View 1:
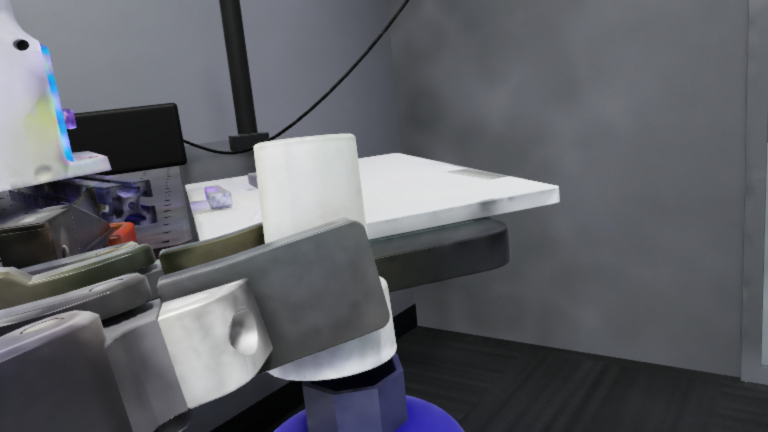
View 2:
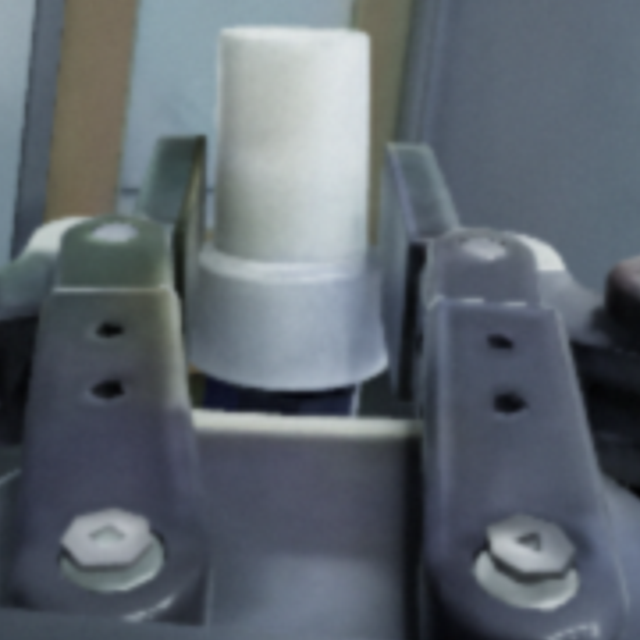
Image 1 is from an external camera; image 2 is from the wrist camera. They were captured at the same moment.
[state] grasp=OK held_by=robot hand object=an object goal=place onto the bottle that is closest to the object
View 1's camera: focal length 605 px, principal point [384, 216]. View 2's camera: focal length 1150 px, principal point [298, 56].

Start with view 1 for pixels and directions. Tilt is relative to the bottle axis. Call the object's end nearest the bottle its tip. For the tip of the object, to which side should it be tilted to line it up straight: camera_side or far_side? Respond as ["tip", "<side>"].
["tip", "far_side"]
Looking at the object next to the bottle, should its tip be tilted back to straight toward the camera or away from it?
Its tip should be tilted back away from the camera.
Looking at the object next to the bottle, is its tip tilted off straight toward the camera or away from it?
Its tip is tilted off toward the camera.
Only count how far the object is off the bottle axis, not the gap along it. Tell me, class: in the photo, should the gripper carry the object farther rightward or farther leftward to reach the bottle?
It should carry it farther rightward.
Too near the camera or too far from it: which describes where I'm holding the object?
Too near the camera.
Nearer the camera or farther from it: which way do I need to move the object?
Farther from it.
